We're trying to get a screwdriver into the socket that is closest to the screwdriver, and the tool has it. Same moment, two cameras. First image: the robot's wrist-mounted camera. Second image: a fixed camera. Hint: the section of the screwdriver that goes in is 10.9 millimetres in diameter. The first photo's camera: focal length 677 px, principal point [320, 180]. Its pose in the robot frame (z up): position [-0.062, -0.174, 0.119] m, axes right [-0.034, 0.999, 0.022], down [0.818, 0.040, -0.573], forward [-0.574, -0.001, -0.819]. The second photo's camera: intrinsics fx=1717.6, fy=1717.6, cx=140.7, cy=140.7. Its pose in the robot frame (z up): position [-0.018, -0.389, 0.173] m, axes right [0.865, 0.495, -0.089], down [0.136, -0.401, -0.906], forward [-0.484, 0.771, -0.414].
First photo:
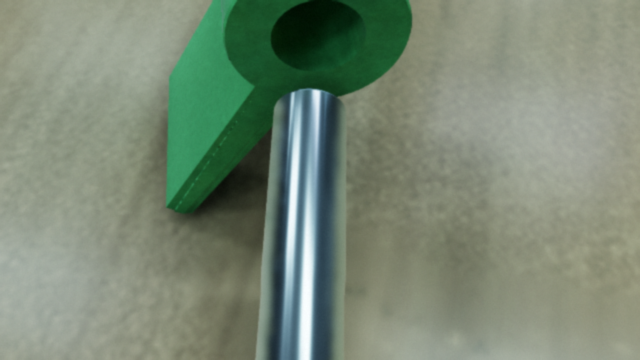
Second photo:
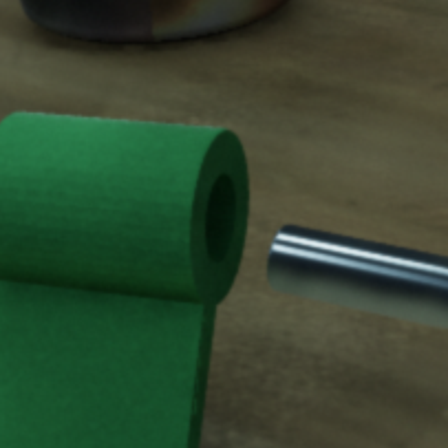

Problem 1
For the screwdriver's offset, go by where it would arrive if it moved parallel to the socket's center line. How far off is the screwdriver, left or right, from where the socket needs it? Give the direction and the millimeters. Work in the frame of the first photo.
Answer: 2.8 mm left
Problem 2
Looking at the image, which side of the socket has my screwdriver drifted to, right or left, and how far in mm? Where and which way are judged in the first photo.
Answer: Left, 2.8 mm
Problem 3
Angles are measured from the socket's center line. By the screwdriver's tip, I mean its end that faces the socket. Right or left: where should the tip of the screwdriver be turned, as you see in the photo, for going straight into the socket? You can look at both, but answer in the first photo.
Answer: left
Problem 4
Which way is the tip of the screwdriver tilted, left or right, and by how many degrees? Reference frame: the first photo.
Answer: Right, 7.6 degrees
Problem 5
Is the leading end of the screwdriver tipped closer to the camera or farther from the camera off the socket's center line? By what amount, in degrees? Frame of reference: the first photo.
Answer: 1.3° closer
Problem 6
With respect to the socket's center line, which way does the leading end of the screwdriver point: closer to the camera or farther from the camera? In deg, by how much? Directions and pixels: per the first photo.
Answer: 1.3° closer
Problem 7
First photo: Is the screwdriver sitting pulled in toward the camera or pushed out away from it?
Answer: Pushed out away from the camera, 4.4 mm.
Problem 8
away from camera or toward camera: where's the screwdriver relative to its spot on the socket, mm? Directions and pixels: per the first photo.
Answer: away from camera, 4.4 mm
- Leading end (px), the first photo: [310, 110]
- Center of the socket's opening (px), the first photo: [318, 37]
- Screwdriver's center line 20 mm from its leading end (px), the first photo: [306, 229]
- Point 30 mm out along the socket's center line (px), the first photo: [344, 202]
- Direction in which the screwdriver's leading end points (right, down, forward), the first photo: [0.02, -0.84, 0.54]
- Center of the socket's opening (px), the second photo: [220, 218]
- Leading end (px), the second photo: [280, 257]
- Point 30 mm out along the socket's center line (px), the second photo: [405, 236]
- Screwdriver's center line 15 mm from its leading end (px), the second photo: [369, 276]
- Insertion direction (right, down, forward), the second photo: [-0.93, -0.08, 0.37]
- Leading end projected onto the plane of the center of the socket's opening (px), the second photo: [218, 250]
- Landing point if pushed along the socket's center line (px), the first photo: [303, 60]
